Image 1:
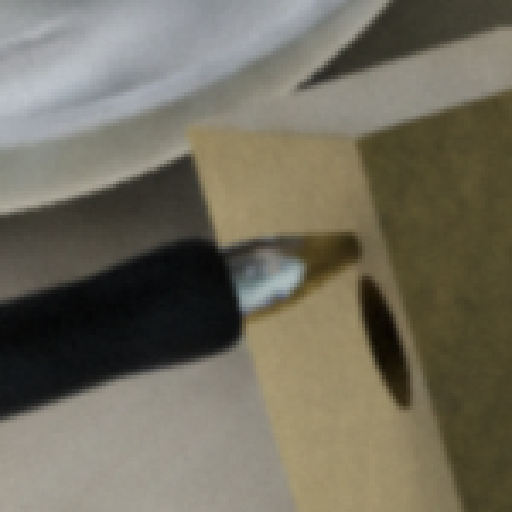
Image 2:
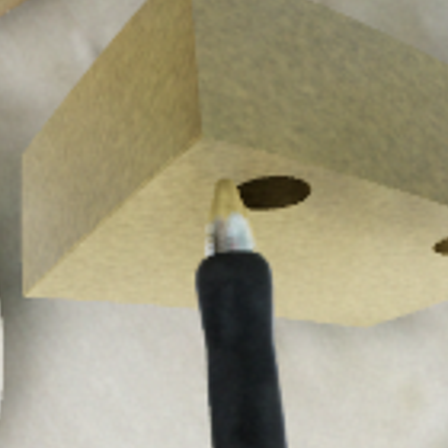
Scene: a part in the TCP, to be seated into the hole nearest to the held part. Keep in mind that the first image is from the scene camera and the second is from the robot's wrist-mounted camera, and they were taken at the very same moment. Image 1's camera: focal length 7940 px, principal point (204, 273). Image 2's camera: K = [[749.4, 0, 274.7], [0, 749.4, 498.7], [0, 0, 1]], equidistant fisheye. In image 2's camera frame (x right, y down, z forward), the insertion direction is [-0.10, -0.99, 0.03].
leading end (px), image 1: (357, 245)
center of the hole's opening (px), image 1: (385, 342)
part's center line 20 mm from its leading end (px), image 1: (168, 307)
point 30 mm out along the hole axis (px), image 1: (101, 432)
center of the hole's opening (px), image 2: (270, 193)
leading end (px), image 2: (224, 181)
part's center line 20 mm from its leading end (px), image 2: (235, 297)
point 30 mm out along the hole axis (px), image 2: (288, 363)
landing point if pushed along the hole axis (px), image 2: (224, 180)
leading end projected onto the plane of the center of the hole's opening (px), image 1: (359, 244)

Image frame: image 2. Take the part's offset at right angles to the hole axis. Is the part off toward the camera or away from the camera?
toward the camera

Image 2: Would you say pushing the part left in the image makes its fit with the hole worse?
Yes

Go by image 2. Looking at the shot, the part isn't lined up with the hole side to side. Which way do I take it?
Right

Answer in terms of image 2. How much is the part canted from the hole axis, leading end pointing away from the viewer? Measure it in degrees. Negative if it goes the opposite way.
-1

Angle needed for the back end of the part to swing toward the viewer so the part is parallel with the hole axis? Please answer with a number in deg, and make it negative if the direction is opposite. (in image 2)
1

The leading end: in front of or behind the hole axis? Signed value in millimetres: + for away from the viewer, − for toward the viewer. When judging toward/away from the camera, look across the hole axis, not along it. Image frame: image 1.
-2.3

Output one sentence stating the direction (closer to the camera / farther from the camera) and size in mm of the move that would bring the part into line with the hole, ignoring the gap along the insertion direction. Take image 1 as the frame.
Move it 2.3 mm farther from the camera.
